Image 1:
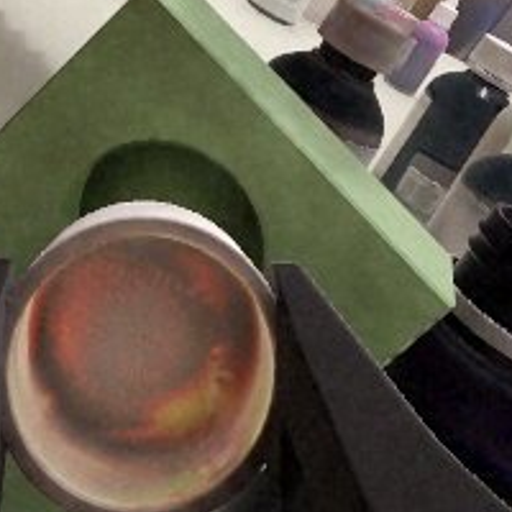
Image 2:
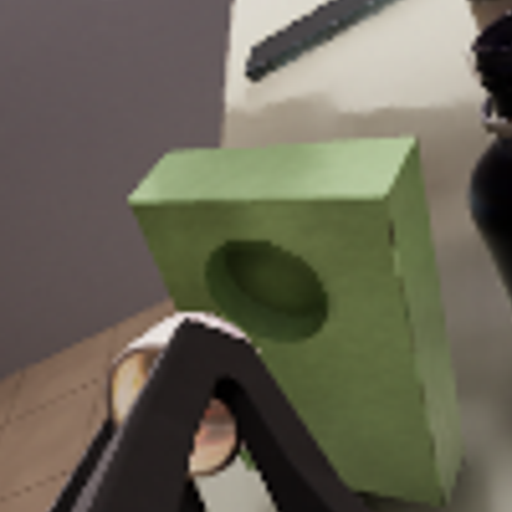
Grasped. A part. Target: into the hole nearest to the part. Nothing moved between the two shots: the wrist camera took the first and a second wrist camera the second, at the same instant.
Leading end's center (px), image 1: (142, 325)
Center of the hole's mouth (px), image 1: (158, 245)
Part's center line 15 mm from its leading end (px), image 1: (142, 368)
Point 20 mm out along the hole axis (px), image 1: (117, 296)
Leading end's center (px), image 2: (206, 373)
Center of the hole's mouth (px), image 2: (265, 292)
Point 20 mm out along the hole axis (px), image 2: (229, 351)
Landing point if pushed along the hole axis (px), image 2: (270, 271)
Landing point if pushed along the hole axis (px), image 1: (204, 233)

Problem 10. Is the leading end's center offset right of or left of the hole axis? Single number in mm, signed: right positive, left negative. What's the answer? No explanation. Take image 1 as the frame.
7

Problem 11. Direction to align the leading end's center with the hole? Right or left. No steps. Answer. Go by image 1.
Left

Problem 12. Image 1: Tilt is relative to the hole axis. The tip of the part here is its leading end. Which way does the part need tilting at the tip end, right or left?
Right

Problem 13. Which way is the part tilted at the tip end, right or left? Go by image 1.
Left

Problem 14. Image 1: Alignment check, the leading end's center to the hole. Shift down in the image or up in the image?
Down

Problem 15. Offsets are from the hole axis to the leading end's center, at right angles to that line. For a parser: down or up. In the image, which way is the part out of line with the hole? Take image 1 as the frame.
up

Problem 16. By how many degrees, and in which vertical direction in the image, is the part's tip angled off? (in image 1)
7° down
